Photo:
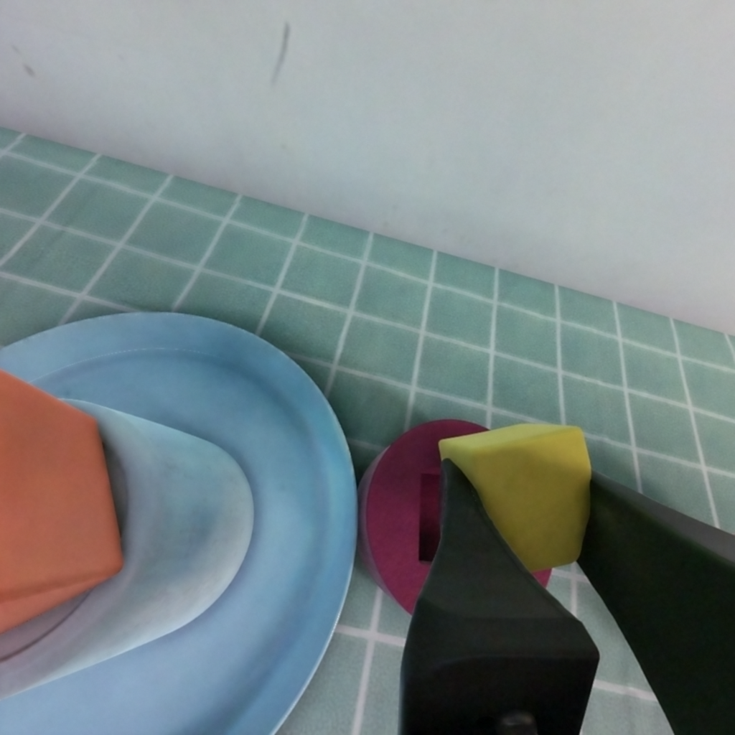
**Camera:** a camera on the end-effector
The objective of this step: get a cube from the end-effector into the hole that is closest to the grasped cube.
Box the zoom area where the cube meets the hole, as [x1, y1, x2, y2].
[360, 300, 660, 600]
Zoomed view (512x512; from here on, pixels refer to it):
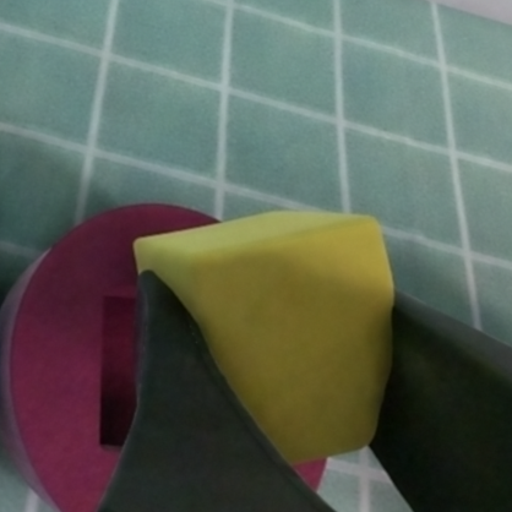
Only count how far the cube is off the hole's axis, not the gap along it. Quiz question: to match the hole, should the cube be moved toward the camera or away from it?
Toward it
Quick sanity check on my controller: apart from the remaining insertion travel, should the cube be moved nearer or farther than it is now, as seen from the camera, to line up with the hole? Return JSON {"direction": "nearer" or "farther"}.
{"direction": "nearer"}
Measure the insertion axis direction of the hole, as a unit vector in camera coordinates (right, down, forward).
[-0.18, 0.41, 0.89]
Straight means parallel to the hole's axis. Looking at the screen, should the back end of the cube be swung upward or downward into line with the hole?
upward
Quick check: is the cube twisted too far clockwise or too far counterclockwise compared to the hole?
counterclockwise
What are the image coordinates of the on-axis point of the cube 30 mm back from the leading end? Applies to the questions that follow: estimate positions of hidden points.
(301, 335)
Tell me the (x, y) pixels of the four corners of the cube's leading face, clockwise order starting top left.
(130, 235), (280, 210), (316, 371), (161, 402)
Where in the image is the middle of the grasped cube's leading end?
(222, 303)
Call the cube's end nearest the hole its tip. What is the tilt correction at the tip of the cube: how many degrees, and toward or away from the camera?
8° toward the camera
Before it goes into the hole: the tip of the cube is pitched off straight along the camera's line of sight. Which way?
Away from the lens
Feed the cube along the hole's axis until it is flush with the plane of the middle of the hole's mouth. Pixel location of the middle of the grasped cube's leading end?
(185, 311)
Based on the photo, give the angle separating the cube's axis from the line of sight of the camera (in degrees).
25 degrees
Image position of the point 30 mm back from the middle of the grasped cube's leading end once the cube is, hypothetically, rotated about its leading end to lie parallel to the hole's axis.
(312, 282)
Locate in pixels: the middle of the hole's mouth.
(177, 367)
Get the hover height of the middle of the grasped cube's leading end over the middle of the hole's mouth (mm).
18.0 mm
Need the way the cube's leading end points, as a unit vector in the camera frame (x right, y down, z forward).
[-0.07, 0.15, 0.99]
